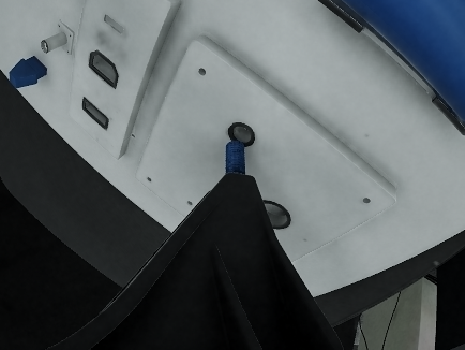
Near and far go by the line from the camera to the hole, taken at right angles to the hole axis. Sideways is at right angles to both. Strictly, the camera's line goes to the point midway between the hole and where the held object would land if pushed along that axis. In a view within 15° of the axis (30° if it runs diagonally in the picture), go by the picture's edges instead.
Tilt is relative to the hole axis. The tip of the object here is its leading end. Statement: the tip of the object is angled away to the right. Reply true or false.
false
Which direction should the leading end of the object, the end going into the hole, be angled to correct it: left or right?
right
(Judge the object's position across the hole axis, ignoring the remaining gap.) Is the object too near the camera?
No
